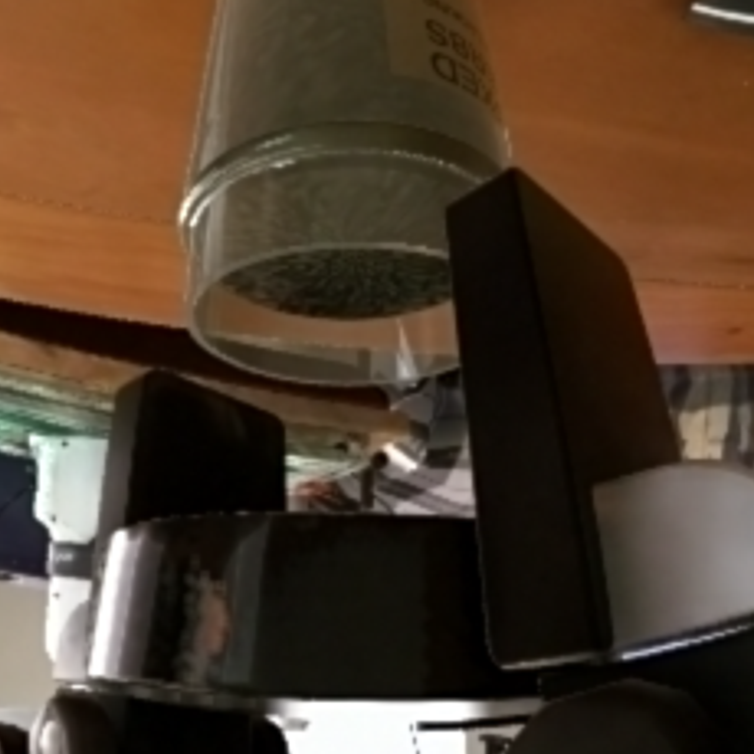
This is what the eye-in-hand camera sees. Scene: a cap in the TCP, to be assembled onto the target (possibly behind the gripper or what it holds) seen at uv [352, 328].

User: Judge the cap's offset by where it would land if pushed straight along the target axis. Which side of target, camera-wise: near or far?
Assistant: Near.

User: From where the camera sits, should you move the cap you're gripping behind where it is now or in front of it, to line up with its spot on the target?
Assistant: Behind

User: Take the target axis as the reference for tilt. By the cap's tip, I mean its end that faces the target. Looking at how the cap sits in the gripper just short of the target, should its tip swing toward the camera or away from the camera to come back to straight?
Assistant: Its tip should swing 7.7° toward the camera.

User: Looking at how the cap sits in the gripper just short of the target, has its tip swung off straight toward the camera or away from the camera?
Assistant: Its tip has swung 7.7° away from the camera.

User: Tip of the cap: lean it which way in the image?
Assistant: Left
